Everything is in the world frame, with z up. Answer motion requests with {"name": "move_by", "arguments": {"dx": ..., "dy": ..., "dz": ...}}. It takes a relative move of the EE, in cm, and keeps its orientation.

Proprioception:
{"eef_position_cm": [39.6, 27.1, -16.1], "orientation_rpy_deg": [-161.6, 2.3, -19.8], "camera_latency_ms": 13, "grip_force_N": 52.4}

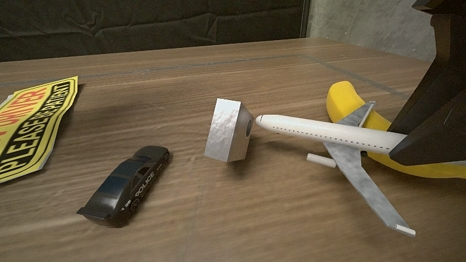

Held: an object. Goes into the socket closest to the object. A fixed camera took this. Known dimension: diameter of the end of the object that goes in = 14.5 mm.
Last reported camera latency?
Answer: 13 ms
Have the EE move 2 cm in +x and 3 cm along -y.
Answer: {"name": "move_by", "arguments": {"dx": 2.0, "dy": -3.0, "dz": 0.0}}
